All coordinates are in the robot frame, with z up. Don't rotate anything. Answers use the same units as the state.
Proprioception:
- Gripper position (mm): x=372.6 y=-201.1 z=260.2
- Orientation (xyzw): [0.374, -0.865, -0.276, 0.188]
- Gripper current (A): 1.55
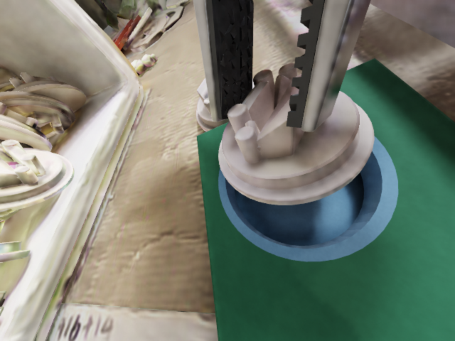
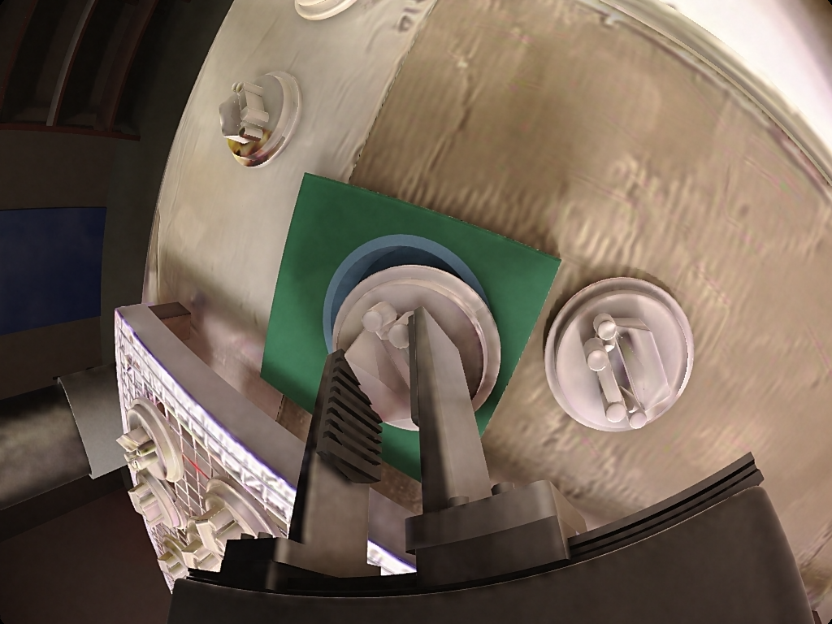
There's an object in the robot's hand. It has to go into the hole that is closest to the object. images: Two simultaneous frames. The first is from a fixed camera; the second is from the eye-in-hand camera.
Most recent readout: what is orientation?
[0.374, -0.865, -0.276, 0.188]
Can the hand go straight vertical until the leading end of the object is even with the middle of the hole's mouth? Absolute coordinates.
x=372.6 y=-201.1 z=250.5
